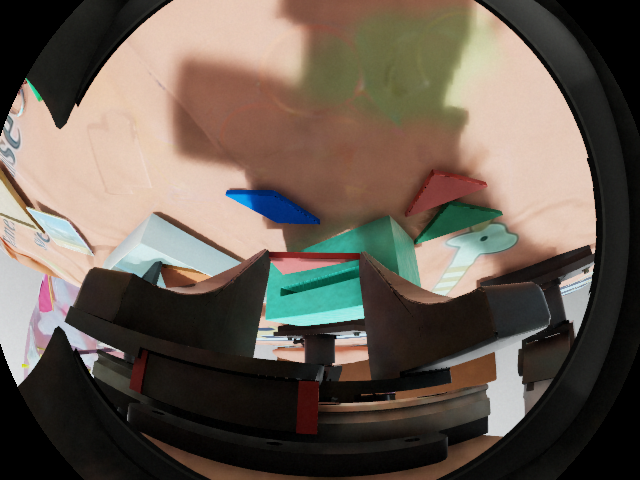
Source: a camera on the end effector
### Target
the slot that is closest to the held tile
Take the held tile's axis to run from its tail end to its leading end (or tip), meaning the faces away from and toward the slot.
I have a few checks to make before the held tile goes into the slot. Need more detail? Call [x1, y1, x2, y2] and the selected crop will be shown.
[260, 210, 430, 380]
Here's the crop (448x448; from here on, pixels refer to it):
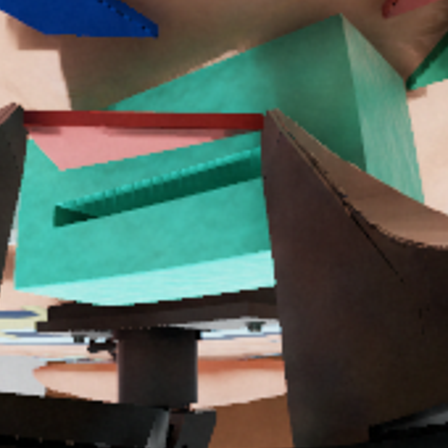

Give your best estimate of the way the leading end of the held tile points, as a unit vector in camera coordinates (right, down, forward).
[0.72, 0.24, 0.65]

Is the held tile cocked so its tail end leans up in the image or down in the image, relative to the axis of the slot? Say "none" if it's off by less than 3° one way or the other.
Down

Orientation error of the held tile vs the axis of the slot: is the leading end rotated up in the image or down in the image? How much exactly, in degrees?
Up, 7°

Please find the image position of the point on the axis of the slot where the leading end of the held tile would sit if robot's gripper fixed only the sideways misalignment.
(132, 185)

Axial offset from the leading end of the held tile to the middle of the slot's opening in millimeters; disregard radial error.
8.0 mm

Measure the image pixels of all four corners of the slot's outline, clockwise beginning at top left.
(54, 204), (279, 140), (282, 171), (53, 228)

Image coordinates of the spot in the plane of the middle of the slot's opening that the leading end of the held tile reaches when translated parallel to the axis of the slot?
(164, 154)

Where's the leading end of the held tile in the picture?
(146, 147)

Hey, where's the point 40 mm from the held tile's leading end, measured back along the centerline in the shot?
(30, 119)

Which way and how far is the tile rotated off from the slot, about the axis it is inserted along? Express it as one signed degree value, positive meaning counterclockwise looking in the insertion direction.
-7°

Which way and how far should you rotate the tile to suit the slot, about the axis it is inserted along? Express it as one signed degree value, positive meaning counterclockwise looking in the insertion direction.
+7°

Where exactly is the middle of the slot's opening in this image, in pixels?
(150, 192)
